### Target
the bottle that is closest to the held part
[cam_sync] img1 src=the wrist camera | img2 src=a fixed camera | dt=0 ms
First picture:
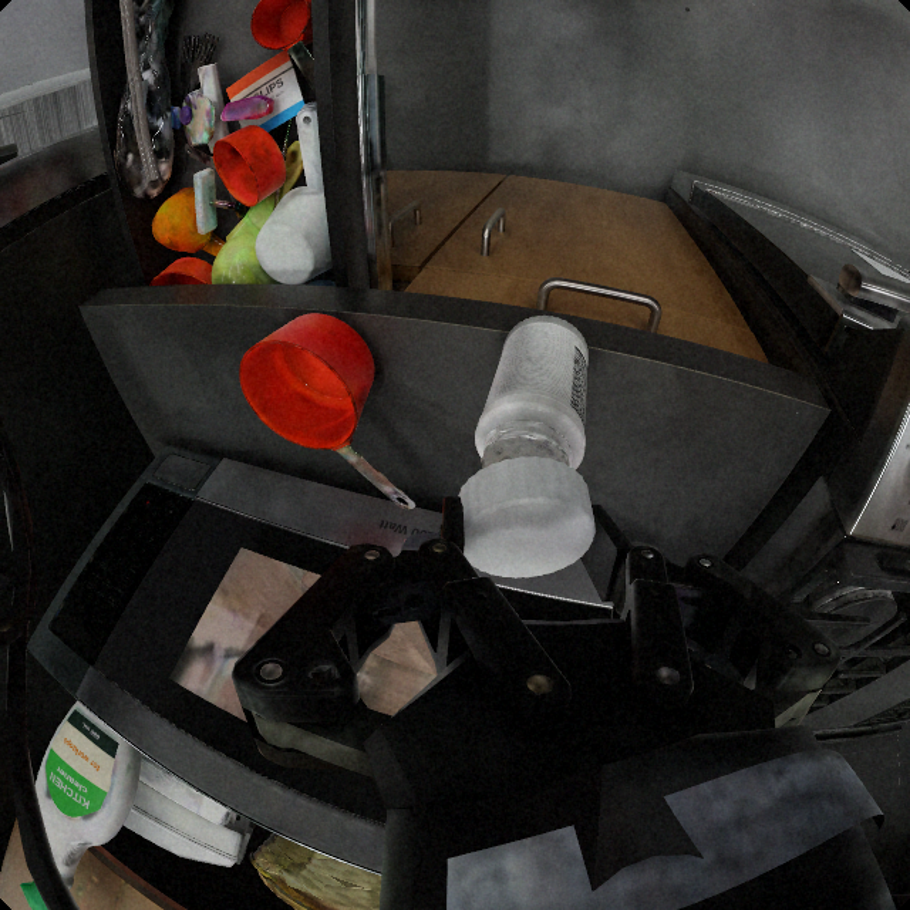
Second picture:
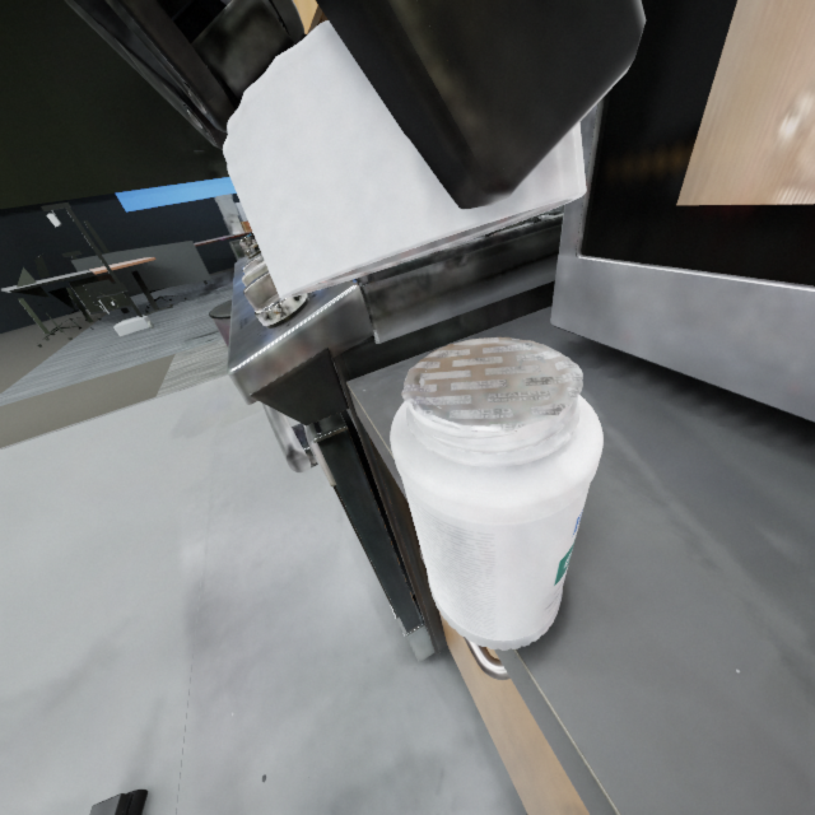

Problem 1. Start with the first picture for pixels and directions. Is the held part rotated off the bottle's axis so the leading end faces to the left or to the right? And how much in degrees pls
Left, 14.1 degrees
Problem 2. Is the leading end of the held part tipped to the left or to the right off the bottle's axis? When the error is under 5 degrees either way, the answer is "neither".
Left
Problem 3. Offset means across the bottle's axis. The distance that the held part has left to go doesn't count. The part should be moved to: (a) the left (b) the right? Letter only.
a
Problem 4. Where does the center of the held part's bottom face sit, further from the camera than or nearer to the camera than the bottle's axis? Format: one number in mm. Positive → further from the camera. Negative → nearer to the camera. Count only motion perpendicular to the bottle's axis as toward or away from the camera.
-11.8
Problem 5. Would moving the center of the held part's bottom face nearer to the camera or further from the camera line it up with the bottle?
Further
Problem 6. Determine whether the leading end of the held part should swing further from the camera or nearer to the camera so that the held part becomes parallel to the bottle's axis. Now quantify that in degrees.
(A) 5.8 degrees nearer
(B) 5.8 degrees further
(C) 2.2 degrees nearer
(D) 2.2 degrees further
C
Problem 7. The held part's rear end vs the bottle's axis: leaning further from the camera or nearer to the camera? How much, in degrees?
Nearer, 2.2 degrees
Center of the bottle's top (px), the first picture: (524, 468)
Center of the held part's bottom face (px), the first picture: (522, 503)
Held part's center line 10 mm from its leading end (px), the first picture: (525, 524)
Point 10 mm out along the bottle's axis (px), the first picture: (521, 485)
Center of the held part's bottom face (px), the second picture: (421, 253)
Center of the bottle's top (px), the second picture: (485, 373)
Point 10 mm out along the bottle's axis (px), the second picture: (485, 334)
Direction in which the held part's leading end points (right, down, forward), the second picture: [0.29, 0.87, 0.39]
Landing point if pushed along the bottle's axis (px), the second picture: (438, 387)
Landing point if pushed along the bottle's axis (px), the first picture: (532, 451)
